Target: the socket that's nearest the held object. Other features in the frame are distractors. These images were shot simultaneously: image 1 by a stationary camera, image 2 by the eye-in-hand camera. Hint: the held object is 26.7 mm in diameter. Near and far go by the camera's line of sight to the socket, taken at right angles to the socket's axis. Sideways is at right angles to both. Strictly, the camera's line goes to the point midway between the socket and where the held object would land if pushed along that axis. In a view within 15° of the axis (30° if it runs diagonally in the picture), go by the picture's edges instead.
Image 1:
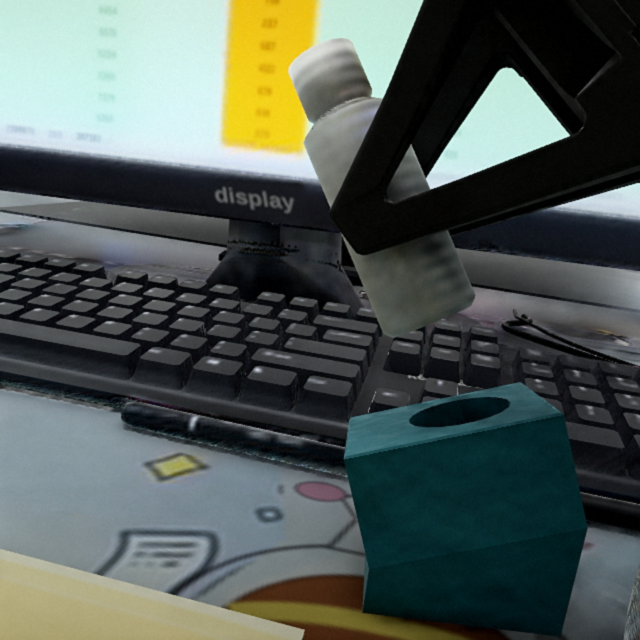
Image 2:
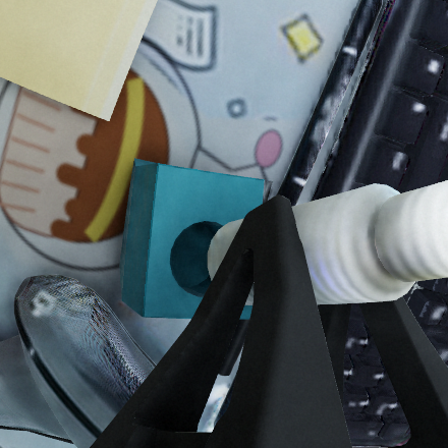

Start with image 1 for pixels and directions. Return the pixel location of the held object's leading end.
(431, 321)
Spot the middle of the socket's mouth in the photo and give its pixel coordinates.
(458, 411)
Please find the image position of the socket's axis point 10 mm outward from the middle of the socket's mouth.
(451, 376)
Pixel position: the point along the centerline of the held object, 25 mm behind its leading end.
(395, 237)
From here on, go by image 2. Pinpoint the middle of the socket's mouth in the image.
(206, 259)
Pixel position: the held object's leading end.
(242, 262)
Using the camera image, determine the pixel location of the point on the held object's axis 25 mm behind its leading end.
(292, 256)
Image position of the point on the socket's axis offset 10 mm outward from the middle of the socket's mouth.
(218, 262)
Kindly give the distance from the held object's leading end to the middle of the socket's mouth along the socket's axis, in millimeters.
25.7
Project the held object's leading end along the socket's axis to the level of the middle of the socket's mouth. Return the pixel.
(208, 254)
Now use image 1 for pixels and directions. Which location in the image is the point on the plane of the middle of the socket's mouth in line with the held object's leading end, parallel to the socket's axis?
(451, 412)
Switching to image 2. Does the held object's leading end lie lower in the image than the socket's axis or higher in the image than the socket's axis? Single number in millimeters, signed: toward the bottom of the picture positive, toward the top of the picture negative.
-2.0
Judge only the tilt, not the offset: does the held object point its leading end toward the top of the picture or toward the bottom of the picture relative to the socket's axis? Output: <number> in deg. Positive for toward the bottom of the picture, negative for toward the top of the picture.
11
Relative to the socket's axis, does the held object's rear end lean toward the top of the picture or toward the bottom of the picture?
up
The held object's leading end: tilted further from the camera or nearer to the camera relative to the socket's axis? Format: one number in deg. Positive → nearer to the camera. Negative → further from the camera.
2
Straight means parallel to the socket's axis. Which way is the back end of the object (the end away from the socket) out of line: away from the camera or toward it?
Away from the camera
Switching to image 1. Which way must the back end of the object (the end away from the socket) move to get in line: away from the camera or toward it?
Toward it
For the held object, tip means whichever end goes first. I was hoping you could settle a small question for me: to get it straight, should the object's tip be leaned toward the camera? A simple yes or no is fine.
No
